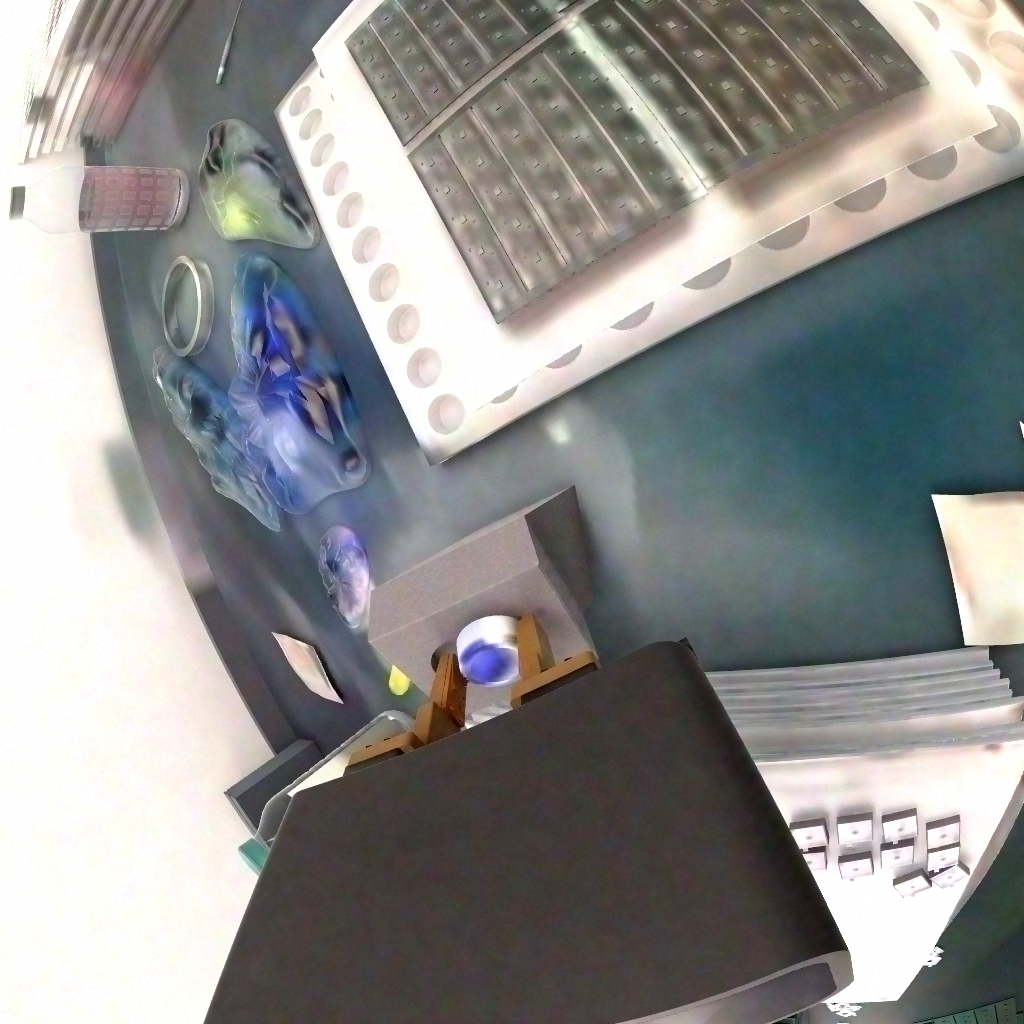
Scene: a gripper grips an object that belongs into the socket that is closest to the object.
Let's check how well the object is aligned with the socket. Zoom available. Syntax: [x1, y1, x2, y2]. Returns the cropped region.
[390, 530, 590, 730]
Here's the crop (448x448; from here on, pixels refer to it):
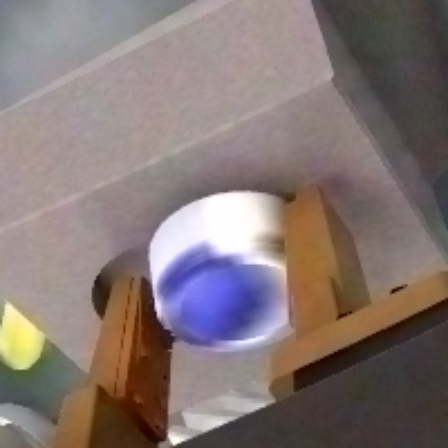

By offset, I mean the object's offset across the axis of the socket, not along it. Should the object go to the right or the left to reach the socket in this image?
The left

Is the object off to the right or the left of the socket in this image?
The right

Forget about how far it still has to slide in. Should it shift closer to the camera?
No

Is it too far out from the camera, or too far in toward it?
Too far in toward the camera, 13.9 mm.

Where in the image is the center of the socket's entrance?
(174, 292)

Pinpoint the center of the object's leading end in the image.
(231, 248)

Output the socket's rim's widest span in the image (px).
165

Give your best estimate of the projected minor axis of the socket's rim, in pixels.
103

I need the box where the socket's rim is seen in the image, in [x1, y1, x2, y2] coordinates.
[91, 237, 255, 342]

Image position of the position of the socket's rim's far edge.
(183, 341)

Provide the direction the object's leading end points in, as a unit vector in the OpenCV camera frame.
[-0.17, -0.56, 0.81]

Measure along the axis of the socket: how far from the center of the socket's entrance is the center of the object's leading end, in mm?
2.7 mm

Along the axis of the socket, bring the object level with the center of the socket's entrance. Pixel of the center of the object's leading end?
(229, 238)

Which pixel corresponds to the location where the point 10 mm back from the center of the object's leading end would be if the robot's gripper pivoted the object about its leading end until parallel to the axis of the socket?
(239, 289)
